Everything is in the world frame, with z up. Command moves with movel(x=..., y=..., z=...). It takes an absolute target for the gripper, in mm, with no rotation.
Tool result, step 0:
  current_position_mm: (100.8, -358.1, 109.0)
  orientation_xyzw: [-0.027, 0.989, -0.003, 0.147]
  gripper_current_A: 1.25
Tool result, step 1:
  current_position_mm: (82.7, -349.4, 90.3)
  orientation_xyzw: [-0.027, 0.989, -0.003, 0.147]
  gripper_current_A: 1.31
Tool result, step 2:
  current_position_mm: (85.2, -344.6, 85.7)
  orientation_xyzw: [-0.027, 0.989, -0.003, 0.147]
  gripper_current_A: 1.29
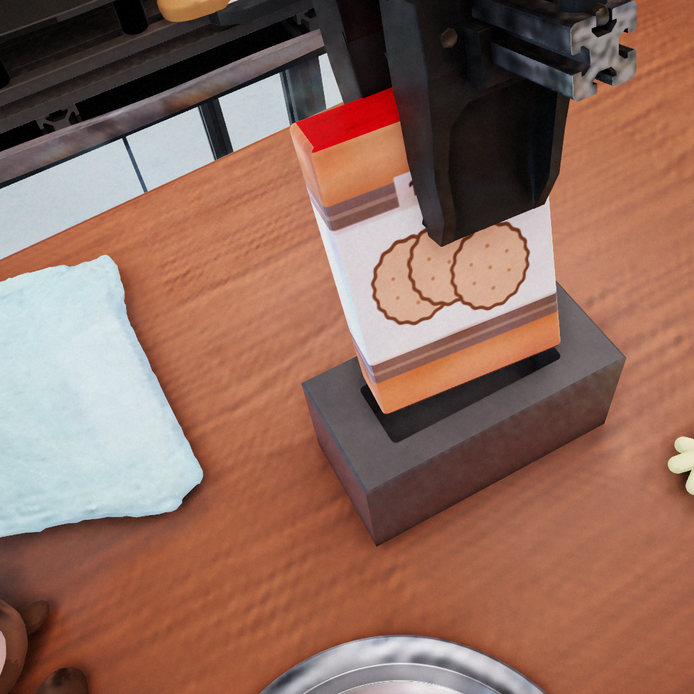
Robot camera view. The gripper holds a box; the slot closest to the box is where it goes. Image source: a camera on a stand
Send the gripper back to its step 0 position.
movel(x=100.8, y=-358.1, z=109.0)

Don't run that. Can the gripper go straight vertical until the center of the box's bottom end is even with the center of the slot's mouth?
movel(x=85.2, y=-344.6, z=81.6)

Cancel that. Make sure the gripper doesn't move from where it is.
movel(x=85.2, y=-344.6, z=85.7)
